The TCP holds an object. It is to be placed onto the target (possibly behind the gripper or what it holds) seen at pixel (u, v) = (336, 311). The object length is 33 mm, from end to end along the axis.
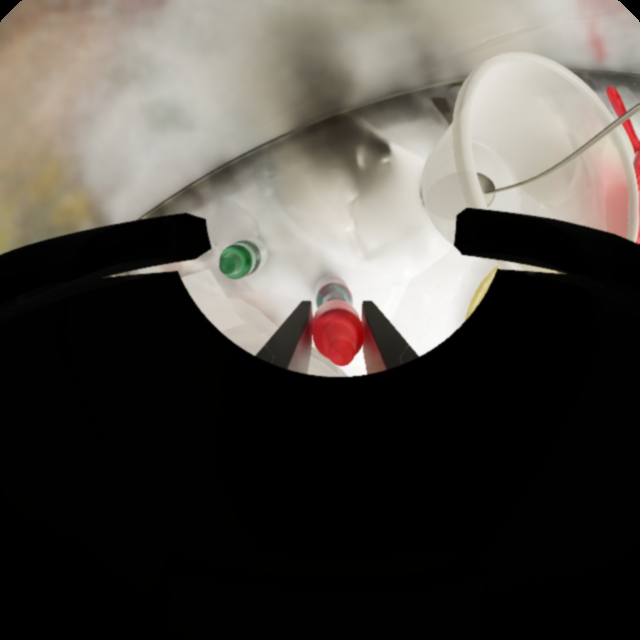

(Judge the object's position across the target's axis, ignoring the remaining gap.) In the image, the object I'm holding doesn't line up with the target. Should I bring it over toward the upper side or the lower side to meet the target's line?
lower
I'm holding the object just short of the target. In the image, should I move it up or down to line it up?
down
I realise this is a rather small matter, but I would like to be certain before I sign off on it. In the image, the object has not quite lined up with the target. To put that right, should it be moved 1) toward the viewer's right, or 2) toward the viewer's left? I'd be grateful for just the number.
1
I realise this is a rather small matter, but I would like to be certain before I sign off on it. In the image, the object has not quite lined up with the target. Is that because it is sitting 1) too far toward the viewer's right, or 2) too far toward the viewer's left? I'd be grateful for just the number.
2
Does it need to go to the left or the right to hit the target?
right
